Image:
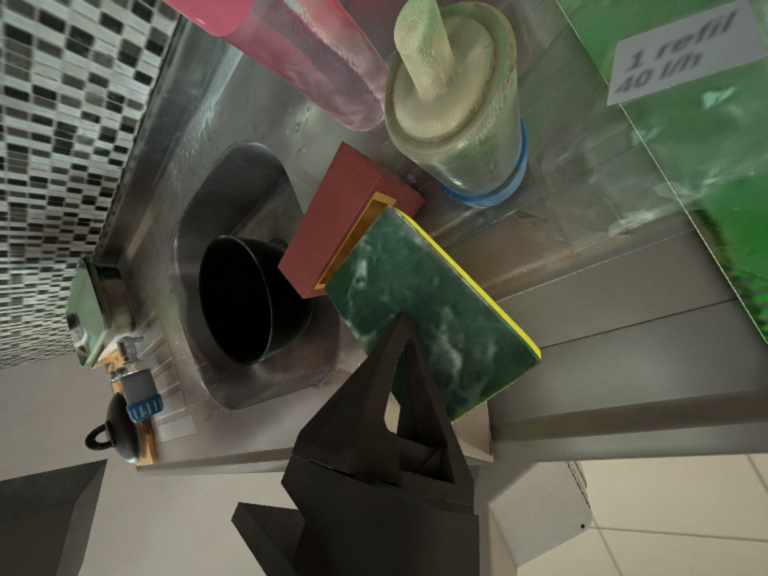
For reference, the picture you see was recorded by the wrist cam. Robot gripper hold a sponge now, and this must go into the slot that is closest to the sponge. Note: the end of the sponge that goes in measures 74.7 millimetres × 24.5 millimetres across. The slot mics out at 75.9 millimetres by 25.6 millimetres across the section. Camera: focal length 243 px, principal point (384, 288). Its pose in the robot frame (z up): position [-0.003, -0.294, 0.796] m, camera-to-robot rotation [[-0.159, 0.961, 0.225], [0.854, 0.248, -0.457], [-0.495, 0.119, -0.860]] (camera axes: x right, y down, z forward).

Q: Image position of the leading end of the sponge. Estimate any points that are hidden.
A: (362, 251)

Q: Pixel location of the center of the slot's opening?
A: (354, 246)

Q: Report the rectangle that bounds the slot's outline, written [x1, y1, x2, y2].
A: [318, 198, 391, 284]

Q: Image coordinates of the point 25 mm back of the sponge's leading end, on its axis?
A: (383, 276)

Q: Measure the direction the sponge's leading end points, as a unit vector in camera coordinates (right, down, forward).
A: [-0.58, -0.73, 0.37]

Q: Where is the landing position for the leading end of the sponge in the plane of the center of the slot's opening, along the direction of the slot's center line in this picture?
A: (352, 240)

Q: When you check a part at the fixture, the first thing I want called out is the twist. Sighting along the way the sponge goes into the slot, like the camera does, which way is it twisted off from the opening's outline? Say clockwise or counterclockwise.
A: clockwise

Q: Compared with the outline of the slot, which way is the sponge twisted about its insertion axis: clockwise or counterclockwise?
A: It's twisted clockwise.

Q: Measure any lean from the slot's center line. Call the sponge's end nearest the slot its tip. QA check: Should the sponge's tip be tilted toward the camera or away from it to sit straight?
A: The tip should be tilted 5.4° toward the camera.

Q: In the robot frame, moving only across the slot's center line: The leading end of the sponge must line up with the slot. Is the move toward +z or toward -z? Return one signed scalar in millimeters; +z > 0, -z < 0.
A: -6.7

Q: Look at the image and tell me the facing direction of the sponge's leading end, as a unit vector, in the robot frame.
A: [-0.53, -0.84, -0.12]

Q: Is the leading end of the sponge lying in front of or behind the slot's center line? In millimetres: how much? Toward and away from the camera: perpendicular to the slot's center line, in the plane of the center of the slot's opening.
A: 8.3 mm in front

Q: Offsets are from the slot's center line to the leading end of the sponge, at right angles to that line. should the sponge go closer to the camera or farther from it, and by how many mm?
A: farther from the camera, 8.3 mm

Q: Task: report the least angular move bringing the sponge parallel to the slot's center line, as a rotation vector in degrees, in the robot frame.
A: [-6, 3, 2]

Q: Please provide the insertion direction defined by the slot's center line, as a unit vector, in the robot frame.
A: [-0.50, -0.86, 0.00]
